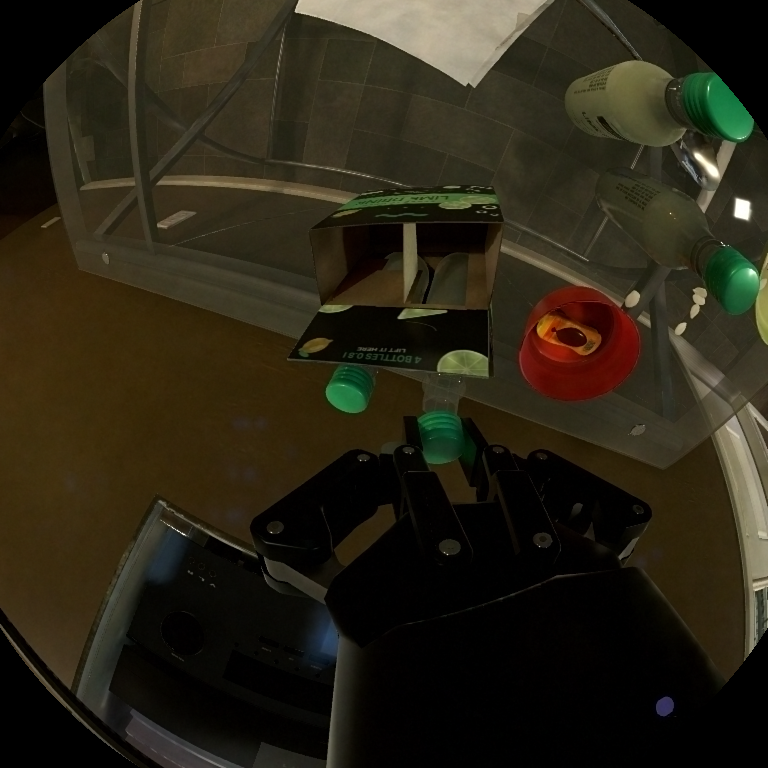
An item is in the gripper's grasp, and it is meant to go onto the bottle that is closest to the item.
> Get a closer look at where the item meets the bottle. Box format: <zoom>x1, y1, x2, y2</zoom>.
<zoom>390, 370, 490, 470</zoom>
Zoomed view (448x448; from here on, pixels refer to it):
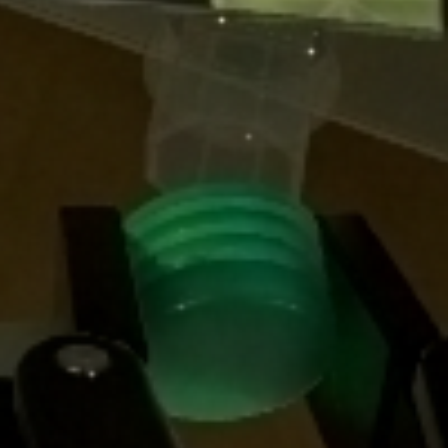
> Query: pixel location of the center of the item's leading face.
(213, 249)
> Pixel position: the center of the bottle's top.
(223, 169)
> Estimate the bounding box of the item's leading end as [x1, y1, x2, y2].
[106, 176, 321, 313]
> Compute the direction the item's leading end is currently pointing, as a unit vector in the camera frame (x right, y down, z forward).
[0.01, -0.69, 0.73]
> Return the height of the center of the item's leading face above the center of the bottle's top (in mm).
8.6 mm
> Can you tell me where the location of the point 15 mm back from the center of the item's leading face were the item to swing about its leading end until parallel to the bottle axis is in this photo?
(192, 354)
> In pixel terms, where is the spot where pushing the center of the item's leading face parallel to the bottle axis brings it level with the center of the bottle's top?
(224, 193)
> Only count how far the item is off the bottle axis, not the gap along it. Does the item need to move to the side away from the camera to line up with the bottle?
No
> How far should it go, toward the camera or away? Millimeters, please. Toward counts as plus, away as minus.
+4.6 mm
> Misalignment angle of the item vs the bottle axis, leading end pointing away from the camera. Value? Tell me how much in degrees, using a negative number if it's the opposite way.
4
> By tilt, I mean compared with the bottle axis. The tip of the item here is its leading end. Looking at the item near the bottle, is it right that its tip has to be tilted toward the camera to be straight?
Yes
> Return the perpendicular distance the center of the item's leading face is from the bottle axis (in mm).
4.6 mm
